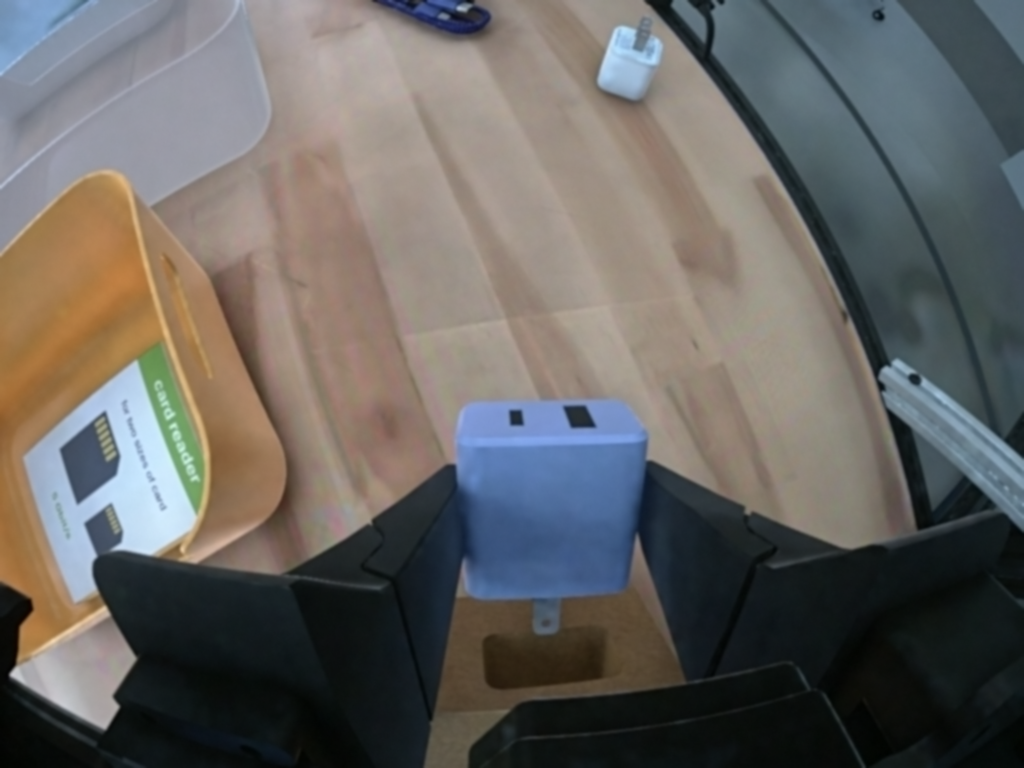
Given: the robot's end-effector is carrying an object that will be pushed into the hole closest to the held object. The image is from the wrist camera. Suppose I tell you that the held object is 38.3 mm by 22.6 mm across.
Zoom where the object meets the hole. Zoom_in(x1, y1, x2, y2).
zoom_in(370, 290, 830, 750)
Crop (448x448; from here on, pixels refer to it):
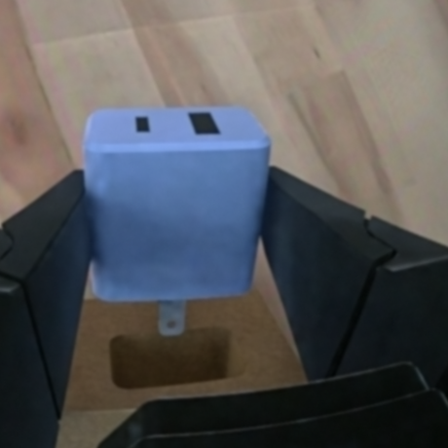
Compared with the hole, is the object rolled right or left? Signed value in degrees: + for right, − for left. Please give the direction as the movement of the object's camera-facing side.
-4
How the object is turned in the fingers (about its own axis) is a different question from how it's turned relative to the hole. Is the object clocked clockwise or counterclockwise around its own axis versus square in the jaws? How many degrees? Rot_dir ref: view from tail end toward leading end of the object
1° counterclockwise
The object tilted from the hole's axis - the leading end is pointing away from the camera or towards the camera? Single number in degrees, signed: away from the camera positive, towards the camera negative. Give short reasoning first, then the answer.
Leading end at [169, 316]
50 mm back along its center line: [174, 150]
If it were straight, that would be at [174, 142]
The difference has a component of 6.9 px towards the camera
At about 1.44 px/mm, that's 6.9 / 1.44 = 4.8 mm
Its tail end leans asin(4.8 / 50) = 6° that way, so its leading end points away from the camera
Final answer: +6
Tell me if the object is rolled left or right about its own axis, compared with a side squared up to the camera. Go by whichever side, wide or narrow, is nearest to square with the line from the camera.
right
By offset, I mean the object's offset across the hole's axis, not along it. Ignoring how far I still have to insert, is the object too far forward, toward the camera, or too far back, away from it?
It's too far forward.
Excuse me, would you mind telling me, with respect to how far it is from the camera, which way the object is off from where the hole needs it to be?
Too near the camera
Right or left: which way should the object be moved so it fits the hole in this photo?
right
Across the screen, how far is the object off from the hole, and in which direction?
2.7 mm to the left
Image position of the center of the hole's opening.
[176, 356]
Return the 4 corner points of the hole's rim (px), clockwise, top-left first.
[107, 335], [229, 324], [251, 374], [112, 390]
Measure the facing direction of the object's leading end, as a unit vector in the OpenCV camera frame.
[0.01, 0.95, 0.30]
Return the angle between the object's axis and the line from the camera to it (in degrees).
45
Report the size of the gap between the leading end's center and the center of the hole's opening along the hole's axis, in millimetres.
20.9
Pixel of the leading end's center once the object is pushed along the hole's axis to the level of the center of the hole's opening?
[166, 368]
